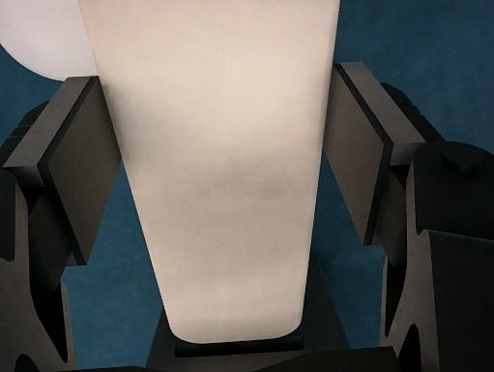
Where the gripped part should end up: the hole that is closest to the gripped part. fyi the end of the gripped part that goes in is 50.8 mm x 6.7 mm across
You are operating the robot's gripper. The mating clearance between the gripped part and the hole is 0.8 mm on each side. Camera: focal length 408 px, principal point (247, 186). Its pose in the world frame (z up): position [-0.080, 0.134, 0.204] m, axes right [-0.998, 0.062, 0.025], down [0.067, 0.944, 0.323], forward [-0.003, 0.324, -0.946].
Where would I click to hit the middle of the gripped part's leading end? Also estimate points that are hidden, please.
(237, 335)

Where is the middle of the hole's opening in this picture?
(239, 347)

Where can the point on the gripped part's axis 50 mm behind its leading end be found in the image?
(231, 256)

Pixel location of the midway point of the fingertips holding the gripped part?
(220, 116)

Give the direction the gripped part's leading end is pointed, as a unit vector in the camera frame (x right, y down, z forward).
[0.02, 0.75, 0.66]

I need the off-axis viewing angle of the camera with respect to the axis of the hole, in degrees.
50 degrees

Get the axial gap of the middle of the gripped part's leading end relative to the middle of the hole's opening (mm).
3.2 mm

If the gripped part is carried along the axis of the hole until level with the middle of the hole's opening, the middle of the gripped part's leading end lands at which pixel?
(237, 341)

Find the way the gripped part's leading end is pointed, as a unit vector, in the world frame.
[0.03, 0.92, -0.38]

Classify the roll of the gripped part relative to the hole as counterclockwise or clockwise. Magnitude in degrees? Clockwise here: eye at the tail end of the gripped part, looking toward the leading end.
counterclockwise, 2 degrees

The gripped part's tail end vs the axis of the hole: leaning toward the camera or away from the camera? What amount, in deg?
toward, 22 degrees

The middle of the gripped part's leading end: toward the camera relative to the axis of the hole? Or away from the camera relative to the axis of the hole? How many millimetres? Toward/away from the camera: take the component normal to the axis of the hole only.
away, 3.2 mm

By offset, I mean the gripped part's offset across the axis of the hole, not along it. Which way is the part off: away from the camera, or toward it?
away

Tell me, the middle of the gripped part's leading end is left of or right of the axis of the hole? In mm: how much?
left, 0.5 mm
